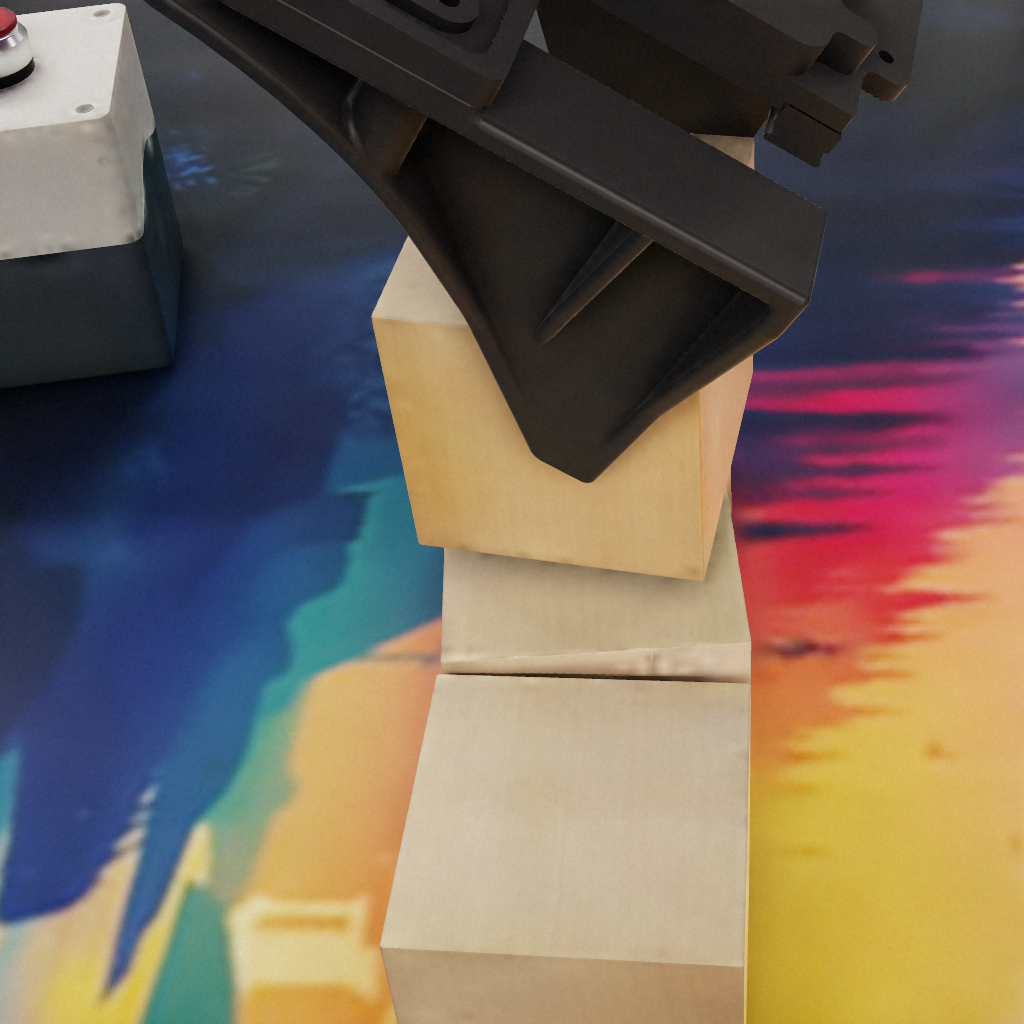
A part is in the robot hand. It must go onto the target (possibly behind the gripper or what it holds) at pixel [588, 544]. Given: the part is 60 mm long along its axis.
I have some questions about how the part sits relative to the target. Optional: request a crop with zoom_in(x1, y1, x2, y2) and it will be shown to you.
zoom_in(370, 250, 950, 830)
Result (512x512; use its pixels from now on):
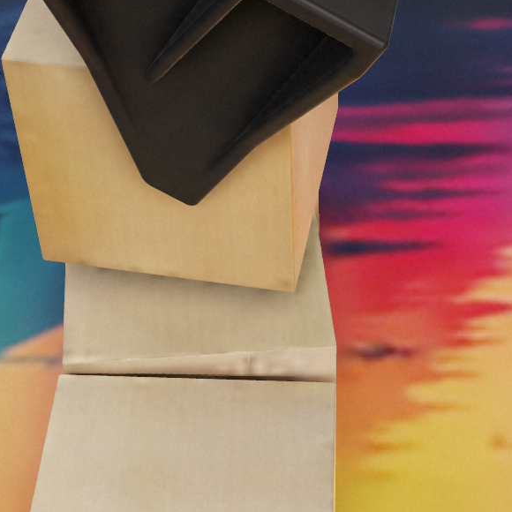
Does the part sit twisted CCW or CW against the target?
It sits twisted 16° CW.
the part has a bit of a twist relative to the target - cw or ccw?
cw
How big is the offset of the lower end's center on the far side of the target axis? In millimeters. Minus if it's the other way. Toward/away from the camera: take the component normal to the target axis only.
18.5
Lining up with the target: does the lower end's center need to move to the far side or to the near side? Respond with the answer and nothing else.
near side
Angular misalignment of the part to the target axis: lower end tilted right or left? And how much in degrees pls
1° right
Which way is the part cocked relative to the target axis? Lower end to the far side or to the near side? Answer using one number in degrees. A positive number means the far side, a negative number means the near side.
7
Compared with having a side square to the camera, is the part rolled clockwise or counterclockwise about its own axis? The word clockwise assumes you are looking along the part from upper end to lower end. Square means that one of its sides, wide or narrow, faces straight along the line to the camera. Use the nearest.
clockwise
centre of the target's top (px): (192, 259)
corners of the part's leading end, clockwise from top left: (109, 85), (338, 108), (294, 293), (42, 260)
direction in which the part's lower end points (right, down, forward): [0.10, 0.67, 0.73]
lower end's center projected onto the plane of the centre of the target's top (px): (197, 206)
